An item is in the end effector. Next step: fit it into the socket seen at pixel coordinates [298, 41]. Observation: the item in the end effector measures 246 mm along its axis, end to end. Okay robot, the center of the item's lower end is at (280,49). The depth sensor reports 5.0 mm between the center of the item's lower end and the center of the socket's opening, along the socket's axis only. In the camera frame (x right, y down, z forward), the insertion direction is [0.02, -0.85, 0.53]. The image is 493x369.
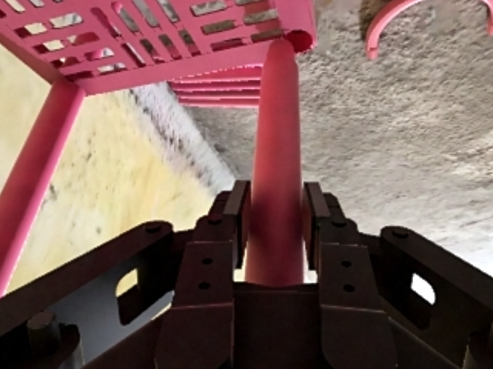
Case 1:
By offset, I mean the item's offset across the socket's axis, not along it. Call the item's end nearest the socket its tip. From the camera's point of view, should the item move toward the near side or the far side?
Toward the near side.
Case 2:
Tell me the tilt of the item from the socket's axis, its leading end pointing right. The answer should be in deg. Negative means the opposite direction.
0
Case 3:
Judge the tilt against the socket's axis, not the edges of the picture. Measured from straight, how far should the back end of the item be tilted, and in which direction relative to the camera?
9°, away from the camera
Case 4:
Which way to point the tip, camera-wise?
Toward the camera.
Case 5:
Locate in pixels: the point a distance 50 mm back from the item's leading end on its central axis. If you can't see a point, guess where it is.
(279,95)
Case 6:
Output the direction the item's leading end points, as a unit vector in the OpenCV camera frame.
[0.02, -0.76, 0.65]
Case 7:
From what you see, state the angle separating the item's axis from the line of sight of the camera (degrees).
33°
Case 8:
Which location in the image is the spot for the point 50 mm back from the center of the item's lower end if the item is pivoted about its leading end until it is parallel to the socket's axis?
(279,104)
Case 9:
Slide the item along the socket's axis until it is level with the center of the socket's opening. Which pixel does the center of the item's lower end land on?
(281,45)
